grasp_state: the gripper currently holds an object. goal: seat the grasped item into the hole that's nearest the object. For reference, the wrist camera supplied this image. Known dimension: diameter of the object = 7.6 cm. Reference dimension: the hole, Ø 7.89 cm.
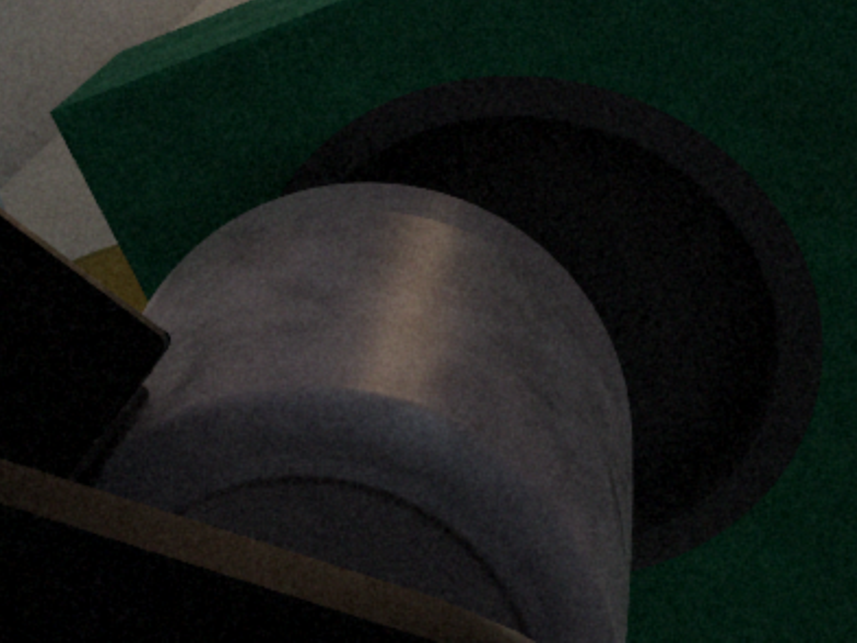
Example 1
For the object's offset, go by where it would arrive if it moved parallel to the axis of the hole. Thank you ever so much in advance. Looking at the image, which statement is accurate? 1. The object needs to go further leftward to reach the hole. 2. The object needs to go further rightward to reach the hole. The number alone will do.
2
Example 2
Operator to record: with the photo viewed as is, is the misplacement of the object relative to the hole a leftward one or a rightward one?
Leftward
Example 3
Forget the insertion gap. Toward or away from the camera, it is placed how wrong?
Too far away from the camera
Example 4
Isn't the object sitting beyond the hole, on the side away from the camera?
Yes
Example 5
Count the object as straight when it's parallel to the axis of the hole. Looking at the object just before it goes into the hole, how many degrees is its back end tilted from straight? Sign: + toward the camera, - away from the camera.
+19.0°
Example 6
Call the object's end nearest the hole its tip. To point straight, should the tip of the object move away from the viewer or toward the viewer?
toward
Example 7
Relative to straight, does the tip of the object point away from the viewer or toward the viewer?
away
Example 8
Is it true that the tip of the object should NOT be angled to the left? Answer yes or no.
yes
